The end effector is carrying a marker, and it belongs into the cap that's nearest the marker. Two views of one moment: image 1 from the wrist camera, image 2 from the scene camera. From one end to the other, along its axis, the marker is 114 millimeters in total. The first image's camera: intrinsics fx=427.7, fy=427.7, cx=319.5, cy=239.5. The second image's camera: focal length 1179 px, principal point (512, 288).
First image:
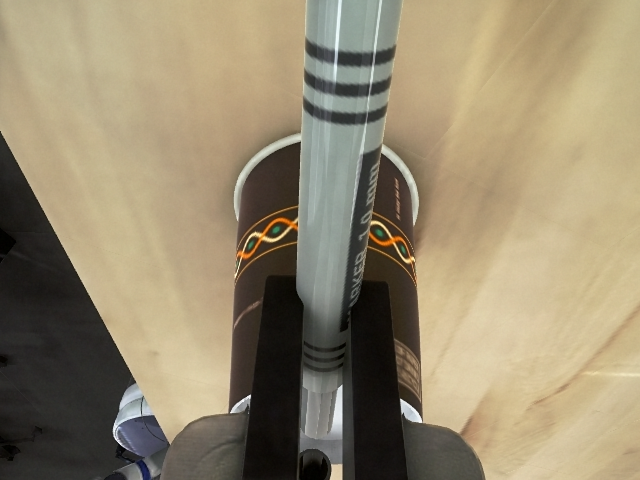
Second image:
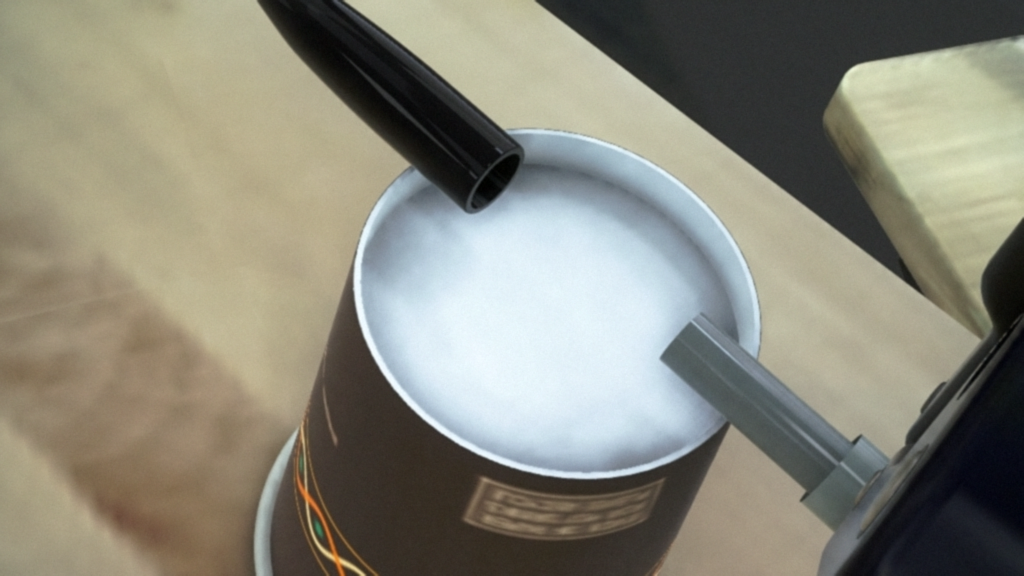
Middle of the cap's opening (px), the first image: (312, 468)
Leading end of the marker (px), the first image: (316, 422)
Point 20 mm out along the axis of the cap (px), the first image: (315, 443)
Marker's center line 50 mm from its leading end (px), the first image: (326, 302)
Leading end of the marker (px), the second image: (680, 336)
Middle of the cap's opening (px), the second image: (495, 181)
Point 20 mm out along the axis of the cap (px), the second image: (595, 268)
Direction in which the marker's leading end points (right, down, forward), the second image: [-0.72, -0.66, 0.22]
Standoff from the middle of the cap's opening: 35.4 mm
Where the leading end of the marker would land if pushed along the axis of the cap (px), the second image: (499, 178)
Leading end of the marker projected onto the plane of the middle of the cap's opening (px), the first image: (310, 468)
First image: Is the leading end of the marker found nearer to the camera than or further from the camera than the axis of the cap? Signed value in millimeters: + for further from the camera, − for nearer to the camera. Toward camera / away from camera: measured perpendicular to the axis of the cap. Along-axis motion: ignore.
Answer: -0.3
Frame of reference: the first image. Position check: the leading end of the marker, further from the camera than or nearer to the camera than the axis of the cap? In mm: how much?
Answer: Nearer, 0.3 mm
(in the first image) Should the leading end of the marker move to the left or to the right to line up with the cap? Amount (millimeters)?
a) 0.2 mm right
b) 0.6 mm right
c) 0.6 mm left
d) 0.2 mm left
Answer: b
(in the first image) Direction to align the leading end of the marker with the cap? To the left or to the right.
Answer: Right
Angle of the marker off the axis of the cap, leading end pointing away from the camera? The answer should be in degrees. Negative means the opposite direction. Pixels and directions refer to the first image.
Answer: -2
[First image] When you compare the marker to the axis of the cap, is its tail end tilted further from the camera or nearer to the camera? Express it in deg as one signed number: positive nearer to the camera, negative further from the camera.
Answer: -2
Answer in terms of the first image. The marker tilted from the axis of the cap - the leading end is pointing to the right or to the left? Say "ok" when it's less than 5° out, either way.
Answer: ok
